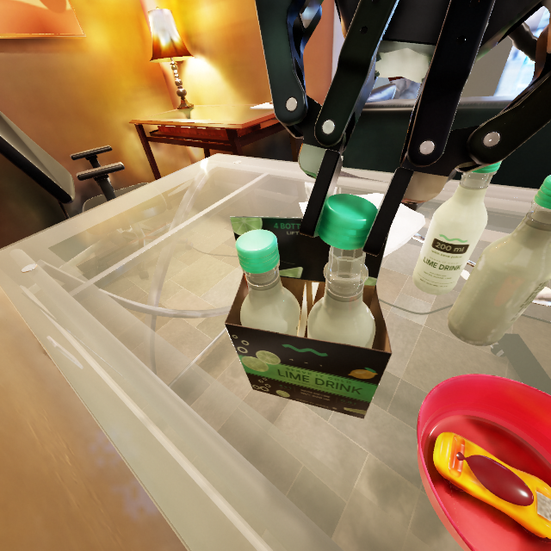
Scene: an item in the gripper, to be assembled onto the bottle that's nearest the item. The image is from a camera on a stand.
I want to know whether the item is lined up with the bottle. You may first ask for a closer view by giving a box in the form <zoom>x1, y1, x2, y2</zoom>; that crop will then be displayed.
<zoom>280, 190, 400, 310</zoom>
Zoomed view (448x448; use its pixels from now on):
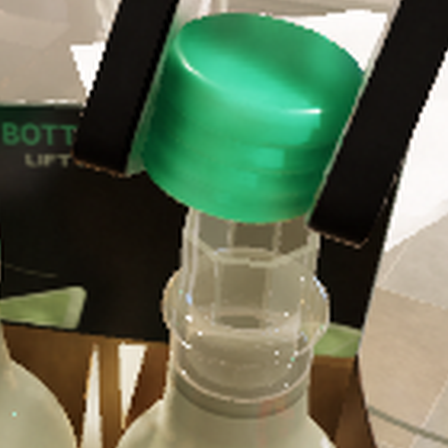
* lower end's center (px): [231, 168]
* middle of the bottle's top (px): [252, 224]
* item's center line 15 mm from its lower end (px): [264, 69]
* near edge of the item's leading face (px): [225, 224]
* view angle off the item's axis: 58°
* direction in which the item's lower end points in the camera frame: [-0.09, 0.71, 0.70]
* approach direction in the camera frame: [0.11, 0.74, 0.66]
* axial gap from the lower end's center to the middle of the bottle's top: 12.2 mm
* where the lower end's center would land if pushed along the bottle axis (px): [225, 238]
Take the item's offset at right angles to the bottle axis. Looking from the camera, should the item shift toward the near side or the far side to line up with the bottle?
Far side
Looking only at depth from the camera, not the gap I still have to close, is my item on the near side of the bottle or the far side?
It's on the near side.
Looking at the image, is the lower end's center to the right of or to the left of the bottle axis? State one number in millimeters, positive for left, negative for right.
3.6
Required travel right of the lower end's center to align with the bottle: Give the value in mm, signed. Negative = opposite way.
3.6
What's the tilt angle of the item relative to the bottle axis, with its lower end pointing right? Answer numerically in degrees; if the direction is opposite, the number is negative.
-12
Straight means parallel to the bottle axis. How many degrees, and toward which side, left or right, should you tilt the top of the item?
12 degrees, left
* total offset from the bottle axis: 5.2 mm
